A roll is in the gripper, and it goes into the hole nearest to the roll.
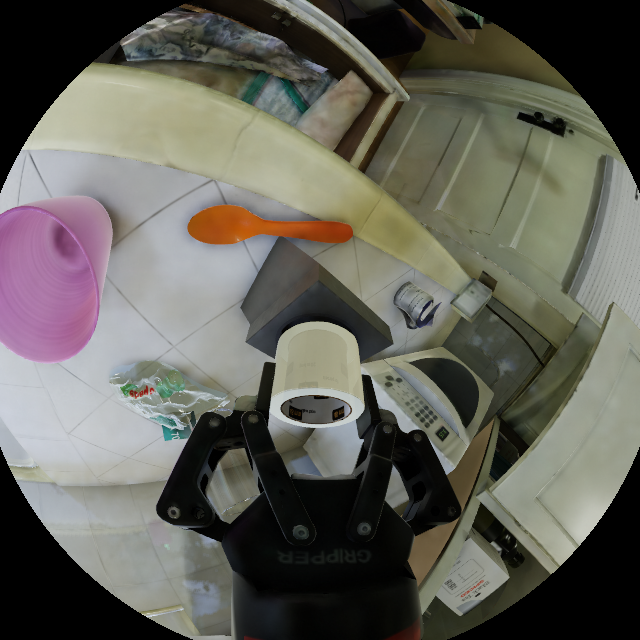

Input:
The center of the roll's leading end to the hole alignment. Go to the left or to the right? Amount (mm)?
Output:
Left, 0.9 mm

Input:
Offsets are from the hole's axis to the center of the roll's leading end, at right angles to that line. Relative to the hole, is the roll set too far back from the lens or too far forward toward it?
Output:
Too far forward toward the lens, 8.8 mm.

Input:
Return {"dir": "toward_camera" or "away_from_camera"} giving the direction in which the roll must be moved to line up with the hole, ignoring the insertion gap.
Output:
{"dir": "away_from_camera"}

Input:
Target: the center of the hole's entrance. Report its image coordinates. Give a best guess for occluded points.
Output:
[316, 343]

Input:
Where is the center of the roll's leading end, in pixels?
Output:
[317, 350]

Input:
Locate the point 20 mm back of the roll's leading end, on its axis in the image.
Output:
[317, 373]

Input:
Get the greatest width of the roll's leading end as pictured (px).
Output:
81 px

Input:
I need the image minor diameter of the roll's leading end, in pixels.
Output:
51 px

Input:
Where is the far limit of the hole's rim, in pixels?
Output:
[316, 365]

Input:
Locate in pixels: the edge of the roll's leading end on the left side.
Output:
[277, 348]

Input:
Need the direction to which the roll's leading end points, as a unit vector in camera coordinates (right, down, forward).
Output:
[0.01, -0.69, 0.72]

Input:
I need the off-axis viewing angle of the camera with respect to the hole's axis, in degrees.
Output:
50°

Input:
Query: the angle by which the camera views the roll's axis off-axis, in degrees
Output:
51°

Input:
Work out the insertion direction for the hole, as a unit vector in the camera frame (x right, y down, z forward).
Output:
[0.01, -0.70, 0.72]

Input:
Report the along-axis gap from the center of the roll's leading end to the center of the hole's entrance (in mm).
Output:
13.4 mm

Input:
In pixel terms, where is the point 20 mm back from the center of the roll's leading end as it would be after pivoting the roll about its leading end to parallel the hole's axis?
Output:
[317, 373]

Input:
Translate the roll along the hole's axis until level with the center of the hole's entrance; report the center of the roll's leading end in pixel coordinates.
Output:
[318, 336]
